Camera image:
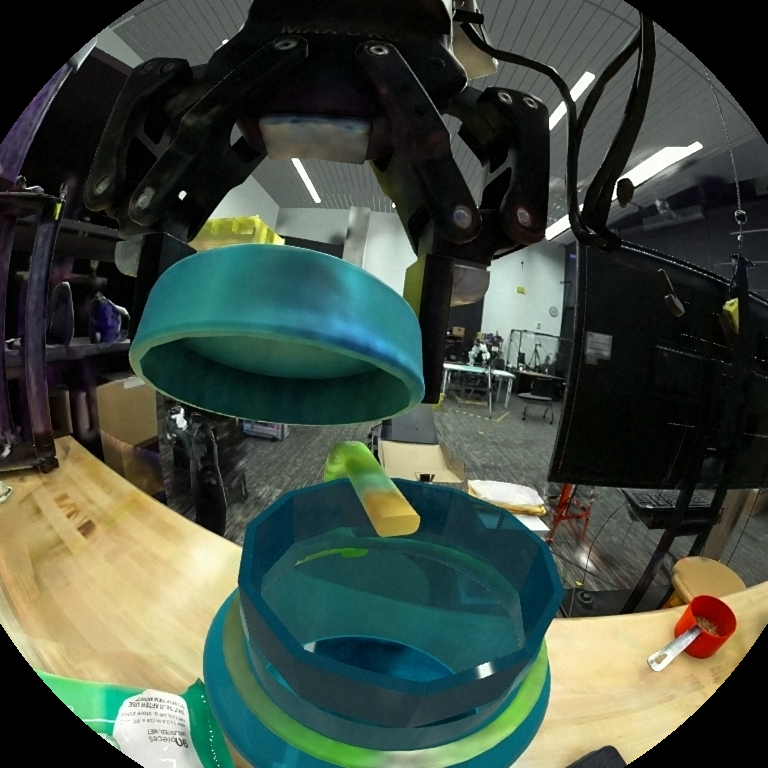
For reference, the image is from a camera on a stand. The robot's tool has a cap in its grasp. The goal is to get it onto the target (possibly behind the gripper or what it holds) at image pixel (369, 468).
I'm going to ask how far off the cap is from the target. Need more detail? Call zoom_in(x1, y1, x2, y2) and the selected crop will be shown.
zoom_in(100, 180, 520, 600)
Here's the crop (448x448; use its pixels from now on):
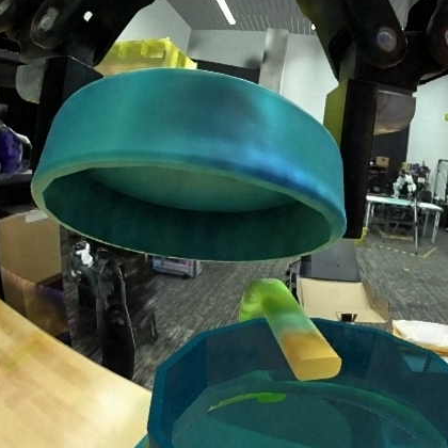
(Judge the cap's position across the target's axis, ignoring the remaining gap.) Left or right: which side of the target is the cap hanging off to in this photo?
left
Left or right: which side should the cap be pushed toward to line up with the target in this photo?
right
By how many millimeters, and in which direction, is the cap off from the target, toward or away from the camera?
1.5 mm toward the camera
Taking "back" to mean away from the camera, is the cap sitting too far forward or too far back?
too far forward
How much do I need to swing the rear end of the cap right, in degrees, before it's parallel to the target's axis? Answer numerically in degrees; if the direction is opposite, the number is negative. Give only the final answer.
+1
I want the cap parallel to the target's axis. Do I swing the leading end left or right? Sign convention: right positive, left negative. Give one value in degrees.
-1
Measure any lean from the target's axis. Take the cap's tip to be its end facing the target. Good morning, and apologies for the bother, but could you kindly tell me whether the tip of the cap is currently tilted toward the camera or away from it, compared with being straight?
Toward
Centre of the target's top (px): (287, 307)
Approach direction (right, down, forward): [-0.12, 0.98, 0.15]
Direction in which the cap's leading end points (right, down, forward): [-0.01, 0.95, -0.31]
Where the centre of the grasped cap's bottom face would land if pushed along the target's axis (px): (183, 302)
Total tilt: 27°
